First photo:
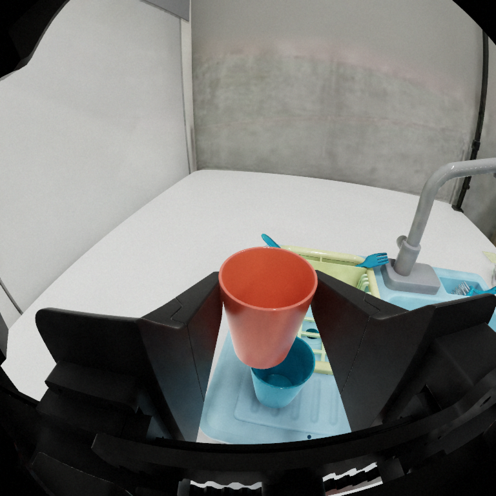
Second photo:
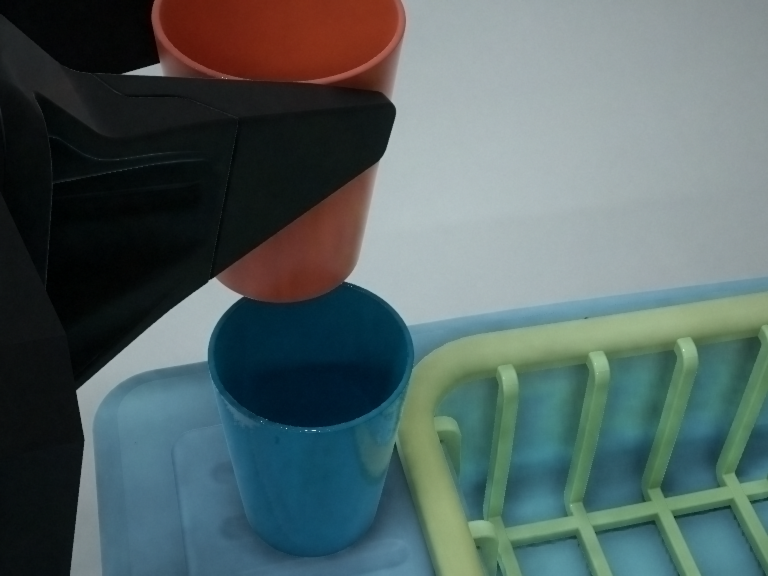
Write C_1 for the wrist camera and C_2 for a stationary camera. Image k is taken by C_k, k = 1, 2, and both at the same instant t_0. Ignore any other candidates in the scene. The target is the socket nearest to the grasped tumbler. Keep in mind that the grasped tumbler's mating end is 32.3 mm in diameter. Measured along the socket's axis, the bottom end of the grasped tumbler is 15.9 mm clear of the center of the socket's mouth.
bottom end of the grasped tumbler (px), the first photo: (261, 345)
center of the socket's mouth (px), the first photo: (282, 359)
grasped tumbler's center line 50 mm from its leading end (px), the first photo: (268, 278)
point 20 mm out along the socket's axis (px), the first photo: (286, 341)
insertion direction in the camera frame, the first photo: [0.00, 0.83, 0.56]
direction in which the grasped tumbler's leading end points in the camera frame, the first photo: [-0.02, 0.84, 0.55]
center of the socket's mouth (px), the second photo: (311, 349)
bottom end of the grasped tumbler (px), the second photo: (281, 247)
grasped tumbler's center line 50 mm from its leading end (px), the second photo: (280, 27)
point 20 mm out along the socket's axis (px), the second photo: (311, 277)
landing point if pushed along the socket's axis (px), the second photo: (283, 303)
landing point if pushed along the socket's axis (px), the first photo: (260, 359)
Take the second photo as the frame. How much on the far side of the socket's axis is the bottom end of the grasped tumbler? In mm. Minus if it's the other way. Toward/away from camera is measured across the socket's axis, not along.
+13
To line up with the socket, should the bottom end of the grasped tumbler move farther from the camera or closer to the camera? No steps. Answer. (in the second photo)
closer
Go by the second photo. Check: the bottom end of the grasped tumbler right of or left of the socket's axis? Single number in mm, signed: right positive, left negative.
-5
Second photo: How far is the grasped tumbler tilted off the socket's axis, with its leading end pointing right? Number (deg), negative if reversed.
-1
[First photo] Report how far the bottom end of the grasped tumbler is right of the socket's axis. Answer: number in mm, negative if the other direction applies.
-14
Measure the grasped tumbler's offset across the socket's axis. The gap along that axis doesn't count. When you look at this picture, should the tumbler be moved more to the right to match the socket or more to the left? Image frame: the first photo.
right
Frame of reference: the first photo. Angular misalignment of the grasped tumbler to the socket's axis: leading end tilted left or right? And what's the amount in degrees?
left, 1°
